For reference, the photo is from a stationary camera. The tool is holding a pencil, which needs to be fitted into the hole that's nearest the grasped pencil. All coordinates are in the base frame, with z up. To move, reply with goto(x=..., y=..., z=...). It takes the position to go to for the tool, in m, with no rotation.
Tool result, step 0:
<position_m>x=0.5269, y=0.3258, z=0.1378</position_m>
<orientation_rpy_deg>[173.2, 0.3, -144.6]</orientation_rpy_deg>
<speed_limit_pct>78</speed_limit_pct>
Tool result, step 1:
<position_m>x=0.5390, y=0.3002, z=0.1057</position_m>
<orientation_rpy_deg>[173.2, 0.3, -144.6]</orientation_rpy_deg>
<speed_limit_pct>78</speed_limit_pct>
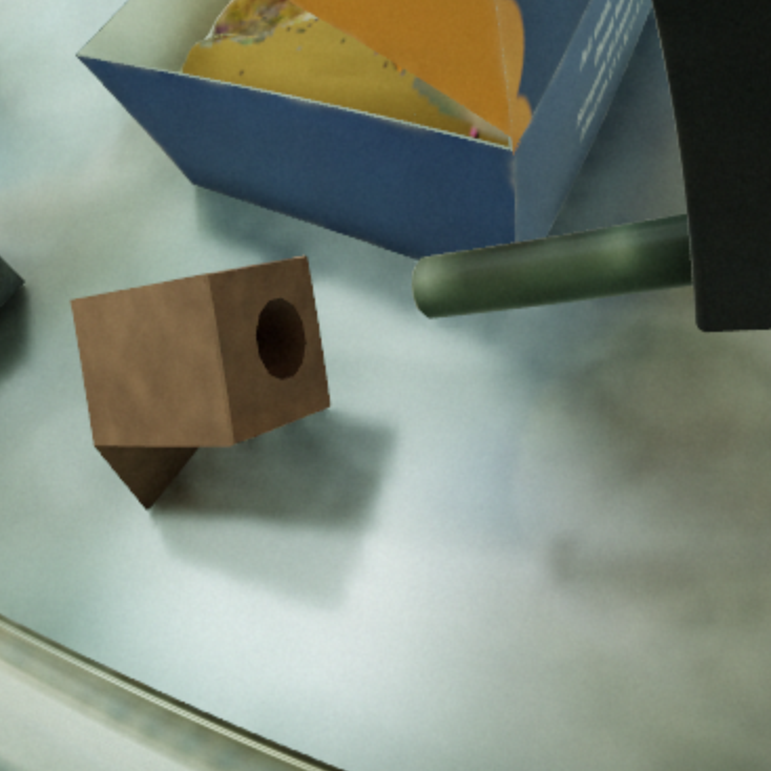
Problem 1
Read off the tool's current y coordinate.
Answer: 0.3002
